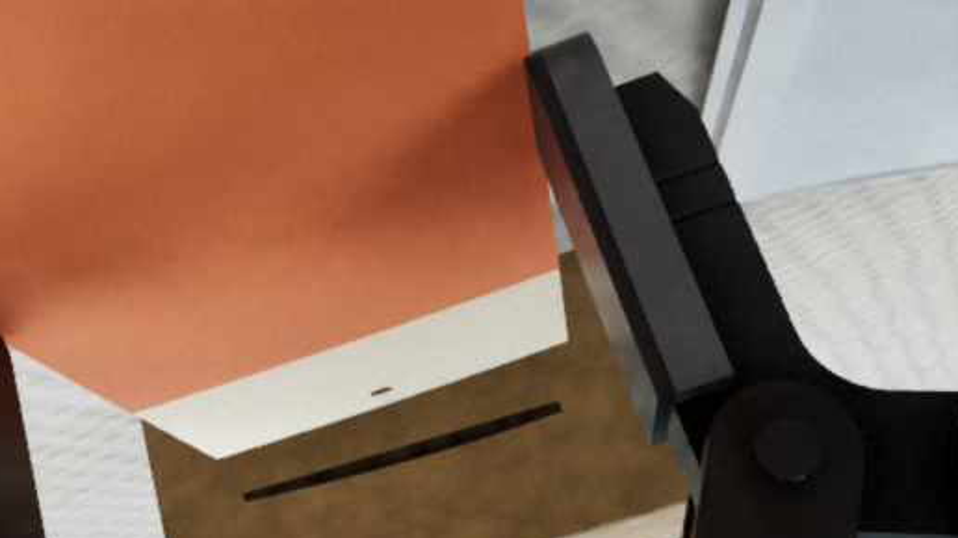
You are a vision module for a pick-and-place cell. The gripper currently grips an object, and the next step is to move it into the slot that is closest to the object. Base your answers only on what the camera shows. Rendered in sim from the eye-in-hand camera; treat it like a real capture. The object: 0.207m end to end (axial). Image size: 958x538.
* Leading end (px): (389, 401)
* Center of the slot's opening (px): (403, 454)
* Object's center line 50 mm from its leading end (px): (321, 316)
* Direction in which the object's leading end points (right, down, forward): [0.21, 0.29, 0.93]
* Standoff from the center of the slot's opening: 36 mm
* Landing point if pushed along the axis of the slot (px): (402, 455)
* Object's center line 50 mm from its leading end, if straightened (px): (361, 287)
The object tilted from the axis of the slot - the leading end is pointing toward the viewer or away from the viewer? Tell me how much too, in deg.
Away, 3 deg
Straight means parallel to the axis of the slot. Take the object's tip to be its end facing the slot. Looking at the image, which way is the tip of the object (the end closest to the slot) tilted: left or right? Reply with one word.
right
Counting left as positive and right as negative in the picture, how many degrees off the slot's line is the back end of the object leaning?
7°
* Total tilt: 8 deg
